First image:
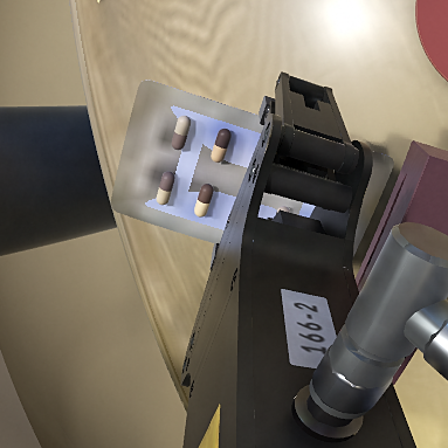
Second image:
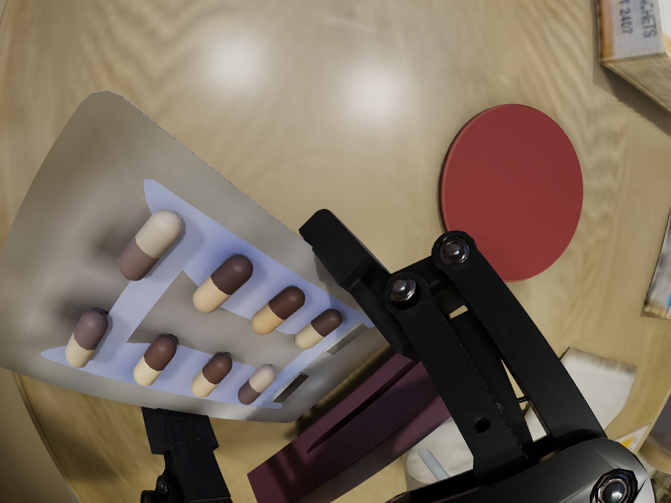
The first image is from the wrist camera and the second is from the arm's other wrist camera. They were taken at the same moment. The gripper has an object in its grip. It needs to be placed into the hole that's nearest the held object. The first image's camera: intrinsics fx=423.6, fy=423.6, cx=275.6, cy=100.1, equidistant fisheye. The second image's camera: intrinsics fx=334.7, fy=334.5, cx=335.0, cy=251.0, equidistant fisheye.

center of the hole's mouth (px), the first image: (379, 239)
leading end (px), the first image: (370, 219)
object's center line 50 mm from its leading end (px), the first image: (259, 190)
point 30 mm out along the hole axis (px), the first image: (309, 220)
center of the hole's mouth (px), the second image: (362, 406)
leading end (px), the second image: (348, 376)
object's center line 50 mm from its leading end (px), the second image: (249, 349)
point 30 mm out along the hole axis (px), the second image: (307, 395)
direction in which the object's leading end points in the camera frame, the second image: [0.51, 0.42, 0.75]
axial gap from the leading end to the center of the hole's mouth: 2.9 mm
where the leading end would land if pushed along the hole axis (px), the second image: (353, 377)
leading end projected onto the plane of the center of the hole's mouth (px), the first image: (376, 221)
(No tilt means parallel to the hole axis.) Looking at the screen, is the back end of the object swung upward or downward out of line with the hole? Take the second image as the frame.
downward
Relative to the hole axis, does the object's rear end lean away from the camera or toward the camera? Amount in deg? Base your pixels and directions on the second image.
toward, 6°
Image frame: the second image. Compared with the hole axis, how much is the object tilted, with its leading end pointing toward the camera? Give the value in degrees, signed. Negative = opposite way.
-6
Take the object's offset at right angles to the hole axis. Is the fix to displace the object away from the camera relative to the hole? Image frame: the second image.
No
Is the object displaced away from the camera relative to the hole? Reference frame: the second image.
Yes
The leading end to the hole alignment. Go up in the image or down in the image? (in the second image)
down
